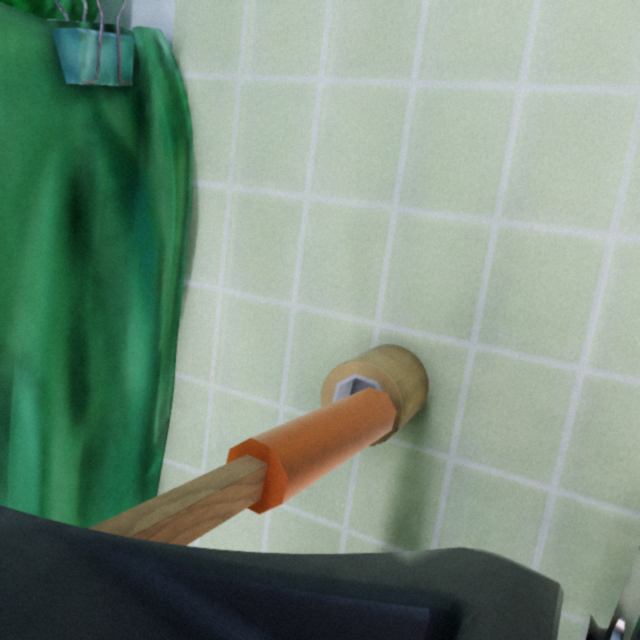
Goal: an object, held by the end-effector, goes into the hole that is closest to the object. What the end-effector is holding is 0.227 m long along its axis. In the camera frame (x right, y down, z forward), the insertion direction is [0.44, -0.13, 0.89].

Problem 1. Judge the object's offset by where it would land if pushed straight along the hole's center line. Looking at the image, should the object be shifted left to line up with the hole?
Yes
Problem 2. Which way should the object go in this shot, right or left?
It should go left.
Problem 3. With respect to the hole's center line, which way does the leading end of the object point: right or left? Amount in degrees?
0°
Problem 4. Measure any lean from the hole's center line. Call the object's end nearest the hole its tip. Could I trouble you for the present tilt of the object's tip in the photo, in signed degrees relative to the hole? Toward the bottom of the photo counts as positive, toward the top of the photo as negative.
+5°
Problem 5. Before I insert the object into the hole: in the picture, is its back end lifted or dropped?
Lifted
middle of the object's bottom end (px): (372, 412)
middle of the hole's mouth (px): (359, 404)
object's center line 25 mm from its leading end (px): (342, 428)
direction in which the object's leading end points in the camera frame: [0.44, -0.05, 0.90]
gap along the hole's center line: 9.4 mm
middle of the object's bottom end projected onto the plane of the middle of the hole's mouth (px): (382, 405)
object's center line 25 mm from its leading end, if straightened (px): (343, 435)
